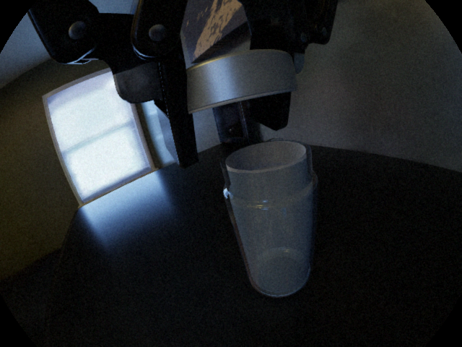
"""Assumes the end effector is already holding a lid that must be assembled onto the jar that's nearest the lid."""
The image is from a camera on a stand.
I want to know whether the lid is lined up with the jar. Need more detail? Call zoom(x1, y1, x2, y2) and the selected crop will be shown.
zoom(110, 40, 360, 290)
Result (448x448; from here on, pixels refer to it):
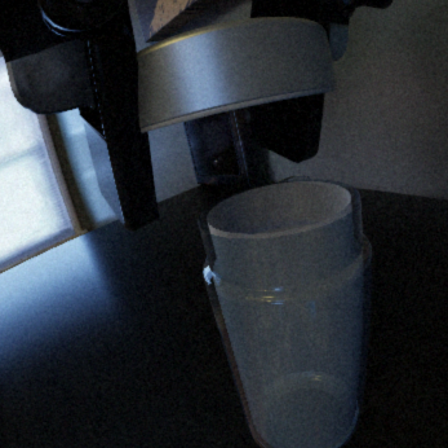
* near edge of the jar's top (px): [296, 291]
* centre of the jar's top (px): [284, 245]
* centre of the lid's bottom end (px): [231, 109]
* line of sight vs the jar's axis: 64°
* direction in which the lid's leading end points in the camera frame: [0.23, 0.89, 0.38]
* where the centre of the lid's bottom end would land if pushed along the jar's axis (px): [262, 258]
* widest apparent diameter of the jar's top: 167 px
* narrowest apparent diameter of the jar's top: 76 px
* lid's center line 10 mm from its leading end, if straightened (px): [220, 63]
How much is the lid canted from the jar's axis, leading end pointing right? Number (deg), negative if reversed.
1
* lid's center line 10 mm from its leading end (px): [219, 63]
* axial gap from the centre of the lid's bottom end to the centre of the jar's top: 34.8 mm
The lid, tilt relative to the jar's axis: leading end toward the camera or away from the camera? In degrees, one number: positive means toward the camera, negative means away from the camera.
0
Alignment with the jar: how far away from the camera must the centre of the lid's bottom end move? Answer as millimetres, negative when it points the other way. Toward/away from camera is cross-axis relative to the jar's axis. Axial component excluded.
4.7
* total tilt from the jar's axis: 1°
